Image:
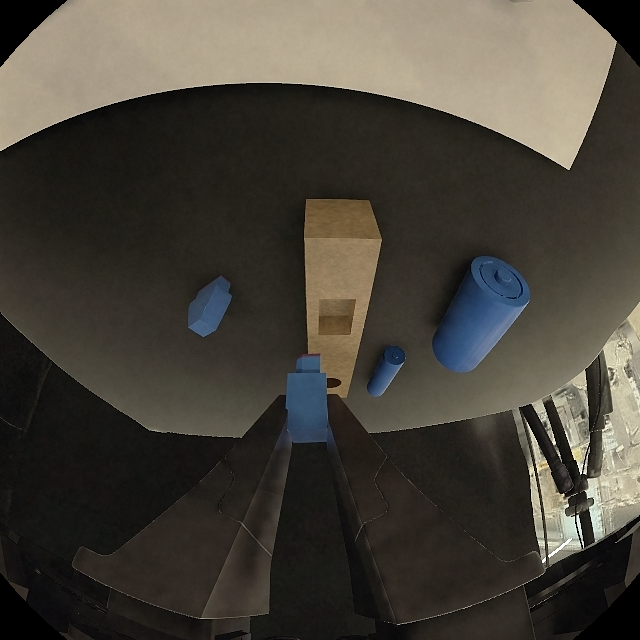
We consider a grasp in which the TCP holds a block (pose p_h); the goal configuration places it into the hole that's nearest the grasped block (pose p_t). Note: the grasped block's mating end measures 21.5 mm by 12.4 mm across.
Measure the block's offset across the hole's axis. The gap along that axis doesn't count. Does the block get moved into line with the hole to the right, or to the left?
right

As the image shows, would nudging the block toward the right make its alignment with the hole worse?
No

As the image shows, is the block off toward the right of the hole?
No

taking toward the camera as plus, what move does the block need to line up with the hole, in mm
+3 mm

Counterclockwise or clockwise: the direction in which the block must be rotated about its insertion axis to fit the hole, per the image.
clockwise

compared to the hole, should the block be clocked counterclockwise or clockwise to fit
clockwise

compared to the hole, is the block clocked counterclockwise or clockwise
counterclockwise

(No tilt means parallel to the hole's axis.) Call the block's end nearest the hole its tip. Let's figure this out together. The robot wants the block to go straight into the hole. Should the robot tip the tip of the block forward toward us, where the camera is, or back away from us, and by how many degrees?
Back away from us, 3 degrees.

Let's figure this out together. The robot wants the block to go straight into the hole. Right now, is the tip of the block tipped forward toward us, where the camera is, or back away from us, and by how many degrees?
Forward toward us, 3 degrees.
